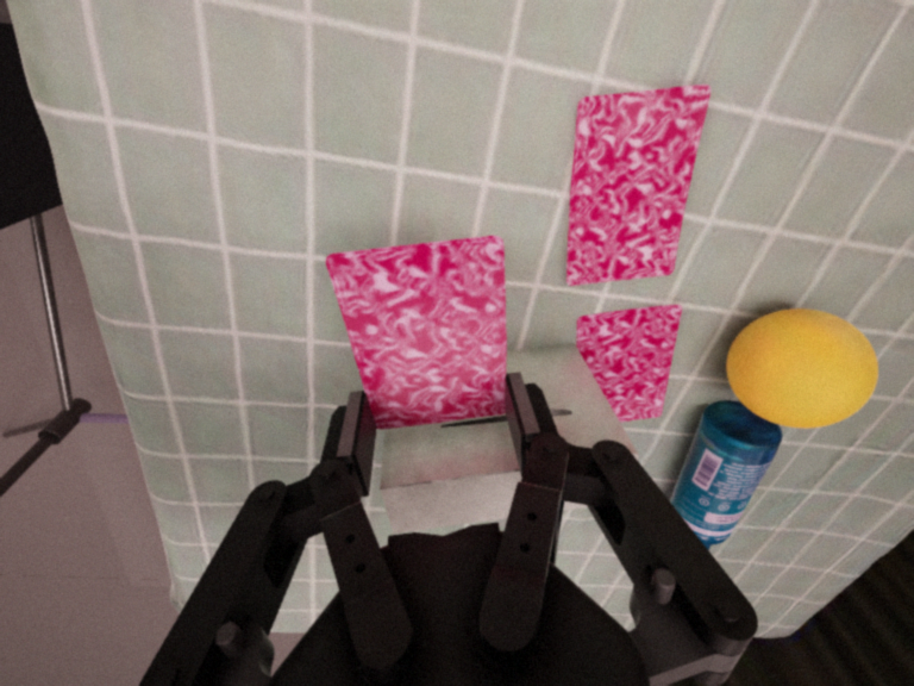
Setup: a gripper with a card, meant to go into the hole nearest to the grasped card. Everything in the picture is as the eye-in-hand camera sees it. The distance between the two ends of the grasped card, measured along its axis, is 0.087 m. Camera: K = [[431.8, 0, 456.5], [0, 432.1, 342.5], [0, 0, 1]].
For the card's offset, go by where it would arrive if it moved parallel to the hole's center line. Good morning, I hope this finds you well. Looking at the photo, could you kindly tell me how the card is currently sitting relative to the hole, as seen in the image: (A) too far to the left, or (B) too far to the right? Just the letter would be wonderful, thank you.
A
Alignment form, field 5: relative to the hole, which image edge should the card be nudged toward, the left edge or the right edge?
Right edge
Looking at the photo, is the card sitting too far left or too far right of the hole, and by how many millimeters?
Too far left, 29.2 mm
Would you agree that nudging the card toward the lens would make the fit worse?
Yes
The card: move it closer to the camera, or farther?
Farther
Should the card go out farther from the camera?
Yes
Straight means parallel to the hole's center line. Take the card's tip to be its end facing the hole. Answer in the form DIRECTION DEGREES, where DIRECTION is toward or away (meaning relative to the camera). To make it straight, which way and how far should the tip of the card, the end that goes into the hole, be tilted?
toward 7
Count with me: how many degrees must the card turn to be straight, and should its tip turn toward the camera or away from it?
7 degrees, toward the camera.
